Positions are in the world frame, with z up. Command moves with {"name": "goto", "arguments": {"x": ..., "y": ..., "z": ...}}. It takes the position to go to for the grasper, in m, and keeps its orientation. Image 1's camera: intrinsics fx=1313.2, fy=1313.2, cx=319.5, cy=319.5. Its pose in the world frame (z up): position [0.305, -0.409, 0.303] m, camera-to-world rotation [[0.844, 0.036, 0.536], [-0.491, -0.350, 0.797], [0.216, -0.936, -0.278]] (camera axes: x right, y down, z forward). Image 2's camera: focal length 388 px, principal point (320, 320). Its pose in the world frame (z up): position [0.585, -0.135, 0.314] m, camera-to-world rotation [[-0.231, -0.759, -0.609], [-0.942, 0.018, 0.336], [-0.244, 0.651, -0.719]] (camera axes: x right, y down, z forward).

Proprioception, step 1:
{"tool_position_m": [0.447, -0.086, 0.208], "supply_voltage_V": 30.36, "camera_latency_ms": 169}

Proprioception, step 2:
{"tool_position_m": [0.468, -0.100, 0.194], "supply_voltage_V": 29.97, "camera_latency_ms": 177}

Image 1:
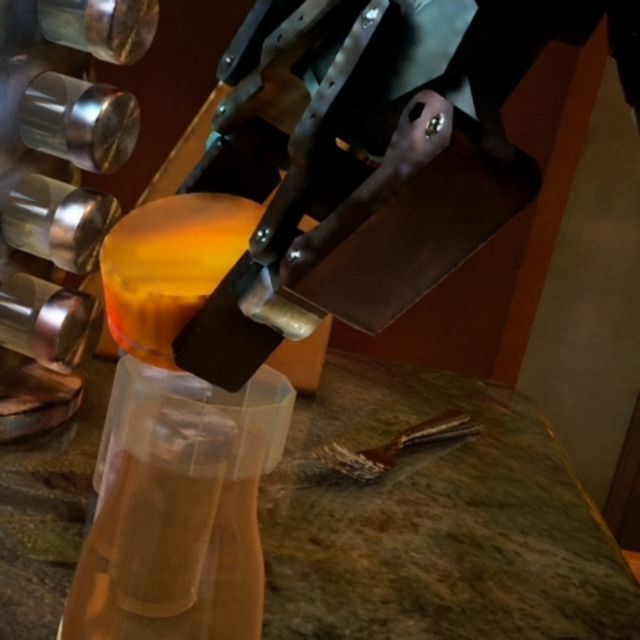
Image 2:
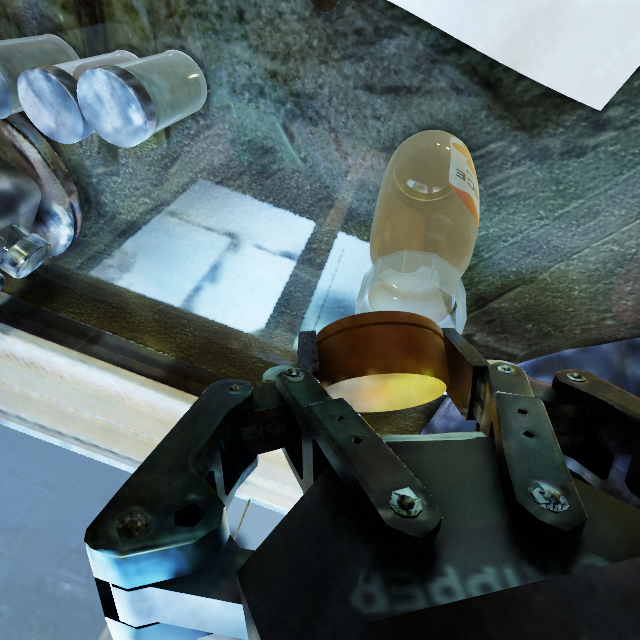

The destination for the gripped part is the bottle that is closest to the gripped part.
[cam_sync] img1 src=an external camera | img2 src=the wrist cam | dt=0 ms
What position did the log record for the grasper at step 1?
[0.447, -0.086, 0.208]
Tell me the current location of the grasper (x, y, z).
[0.468, -0.100, 0.194]
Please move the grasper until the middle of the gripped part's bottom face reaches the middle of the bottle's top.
{"name": "goto", "arguments": {"x": 0.467, "y": -0.112, "z": 0.181}}
